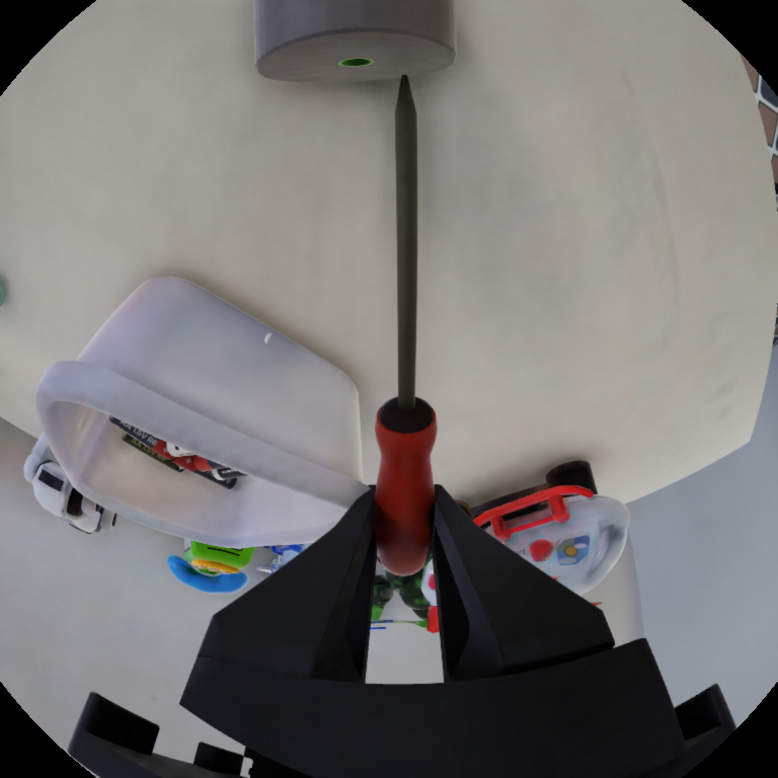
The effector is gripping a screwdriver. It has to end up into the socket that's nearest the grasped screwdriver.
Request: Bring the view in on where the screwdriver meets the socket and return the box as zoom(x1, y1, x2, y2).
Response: zoom(320, 0, 530, 210)
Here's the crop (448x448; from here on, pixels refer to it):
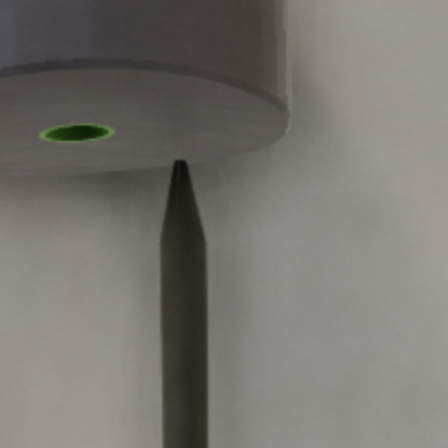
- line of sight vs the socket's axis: 74 degrees
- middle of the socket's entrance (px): (76, 133)

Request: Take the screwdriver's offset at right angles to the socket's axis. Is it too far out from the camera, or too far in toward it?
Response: Too far out from the camera, 1.4 mm.
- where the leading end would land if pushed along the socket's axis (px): (179, 134)
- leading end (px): (180, 161)
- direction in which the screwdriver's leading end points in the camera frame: [-0.02, -0.83, -0.56]

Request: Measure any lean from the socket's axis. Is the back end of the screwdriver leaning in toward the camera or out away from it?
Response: toward

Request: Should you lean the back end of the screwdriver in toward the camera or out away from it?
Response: away
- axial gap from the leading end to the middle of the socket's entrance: 2.6 mm

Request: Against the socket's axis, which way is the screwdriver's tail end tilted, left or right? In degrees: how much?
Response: 0 degrees

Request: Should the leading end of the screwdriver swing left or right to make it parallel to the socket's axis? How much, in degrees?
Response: 0 degrees
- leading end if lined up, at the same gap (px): (77, 161)
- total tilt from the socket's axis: 6 degrees
